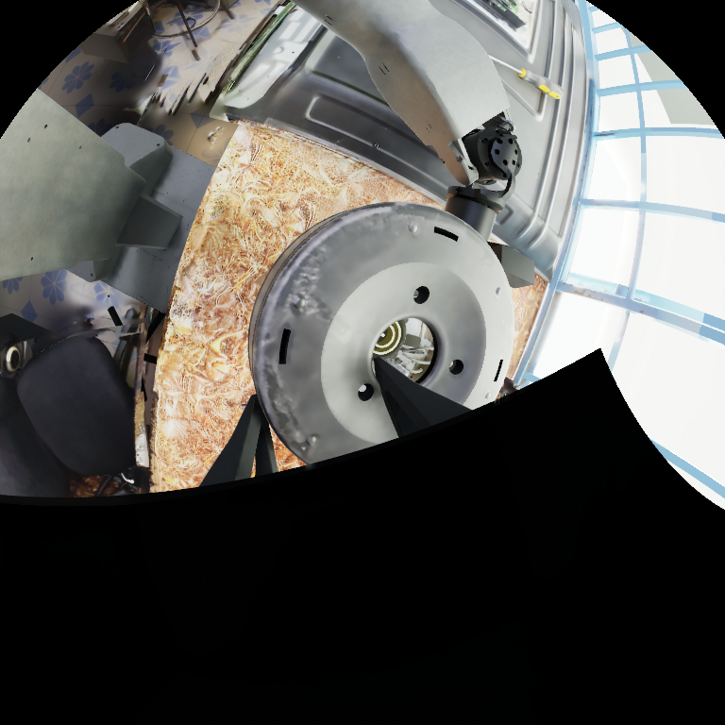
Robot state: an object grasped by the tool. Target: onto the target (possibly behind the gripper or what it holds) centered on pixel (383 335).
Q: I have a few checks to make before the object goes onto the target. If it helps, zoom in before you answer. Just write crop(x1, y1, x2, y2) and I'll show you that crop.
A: crop(180, 140, 520, 480)
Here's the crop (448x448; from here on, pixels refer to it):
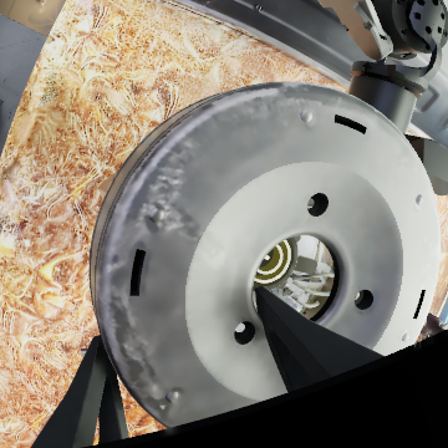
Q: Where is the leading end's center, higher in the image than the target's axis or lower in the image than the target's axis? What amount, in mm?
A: lower, 0.2 mm
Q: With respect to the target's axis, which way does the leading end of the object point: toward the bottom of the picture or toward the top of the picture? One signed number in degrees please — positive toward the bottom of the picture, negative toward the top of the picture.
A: 1
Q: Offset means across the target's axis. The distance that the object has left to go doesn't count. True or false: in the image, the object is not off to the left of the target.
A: False
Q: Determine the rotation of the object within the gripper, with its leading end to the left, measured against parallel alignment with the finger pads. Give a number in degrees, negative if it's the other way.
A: 9
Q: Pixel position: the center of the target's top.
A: (267, 257)
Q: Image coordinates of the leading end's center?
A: (274, 270)
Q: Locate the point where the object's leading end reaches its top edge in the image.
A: (276, 87)
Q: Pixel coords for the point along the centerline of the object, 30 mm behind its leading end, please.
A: (310, 292)
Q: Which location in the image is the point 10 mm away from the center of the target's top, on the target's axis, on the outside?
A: (276, 263)
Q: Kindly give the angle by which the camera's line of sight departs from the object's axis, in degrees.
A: 31°
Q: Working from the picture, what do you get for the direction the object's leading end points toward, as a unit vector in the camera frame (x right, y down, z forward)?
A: [-0.37, -0.32, 0.88]
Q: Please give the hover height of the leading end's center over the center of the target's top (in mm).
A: 18.9 mm
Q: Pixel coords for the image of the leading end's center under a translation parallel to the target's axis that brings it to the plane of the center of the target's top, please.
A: (257, 259)
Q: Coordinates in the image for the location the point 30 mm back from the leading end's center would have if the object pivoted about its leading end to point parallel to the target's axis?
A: (310, 293)
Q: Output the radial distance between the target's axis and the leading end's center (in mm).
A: 5.2 mm
